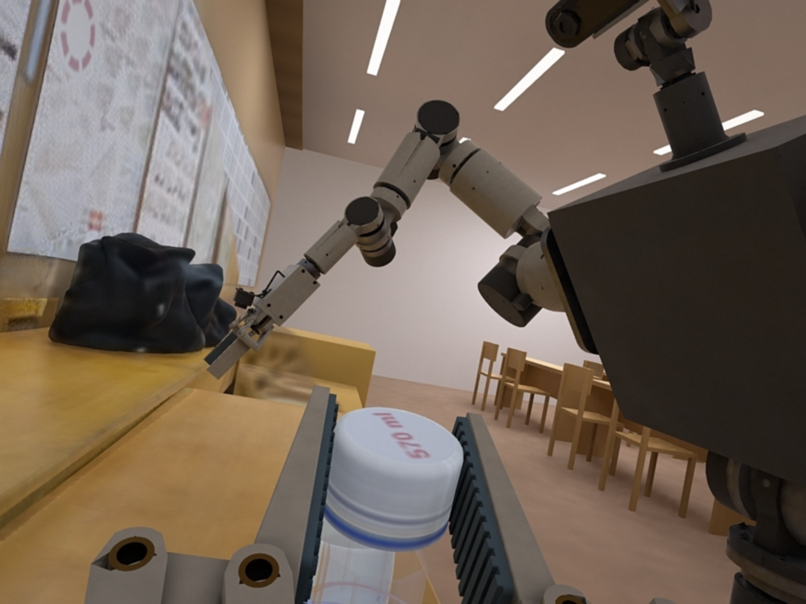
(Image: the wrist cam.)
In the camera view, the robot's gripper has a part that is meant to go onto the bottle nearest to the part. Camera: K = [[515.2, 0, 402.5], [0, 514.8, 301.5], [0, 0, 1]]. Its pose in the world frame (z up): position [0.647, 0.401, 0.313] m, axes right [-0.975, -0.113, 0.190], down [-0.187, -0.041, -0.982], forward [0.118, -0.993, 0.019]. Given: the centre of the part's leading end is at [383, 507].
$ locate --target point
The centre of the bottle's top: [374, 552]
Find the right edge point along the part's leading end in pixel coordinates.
[447, 522]
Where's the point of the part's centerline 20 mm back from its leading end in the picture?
[399, 436]
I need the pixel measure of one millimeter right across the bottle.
3.9
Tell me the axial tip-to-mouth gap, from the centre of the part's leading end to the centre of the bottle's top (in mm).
12.0 mm
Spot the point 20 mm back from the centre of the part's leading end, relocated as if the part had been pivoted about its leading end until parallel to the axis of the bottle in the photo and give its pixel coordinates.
[398, 430]
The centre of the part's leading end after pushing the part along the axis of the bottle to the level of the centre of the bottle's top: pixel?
[374, 553]
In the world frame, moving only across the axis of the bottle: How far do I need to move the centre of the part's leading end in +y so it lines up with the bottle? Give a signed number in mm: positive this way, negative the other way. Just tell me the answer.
-0.2
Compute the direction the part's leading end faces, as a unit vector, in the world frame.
[0.05, -0.21, -0.98]
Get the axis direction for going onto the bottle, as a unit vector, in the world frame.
[0.00, 0.00, -1.00]
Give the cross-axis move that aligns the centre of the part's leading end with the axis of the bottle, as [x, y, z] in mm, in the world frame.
[0.0, -0.2, 0.0]
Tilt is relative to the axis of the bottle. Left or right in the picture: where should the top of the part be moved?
Left
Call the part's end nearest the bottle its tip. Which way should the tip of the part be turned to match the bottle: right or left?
Right
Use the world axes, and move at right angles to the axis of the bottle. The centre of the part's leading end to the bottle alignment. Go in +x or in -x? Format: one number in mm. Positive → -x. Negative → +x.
0.0
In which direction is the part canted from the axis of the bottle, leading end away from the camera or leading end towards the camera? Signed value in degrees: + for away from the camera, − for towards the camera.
+12
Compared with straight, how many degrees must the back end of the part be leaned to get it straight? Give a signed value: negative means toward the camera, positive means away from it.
+12°
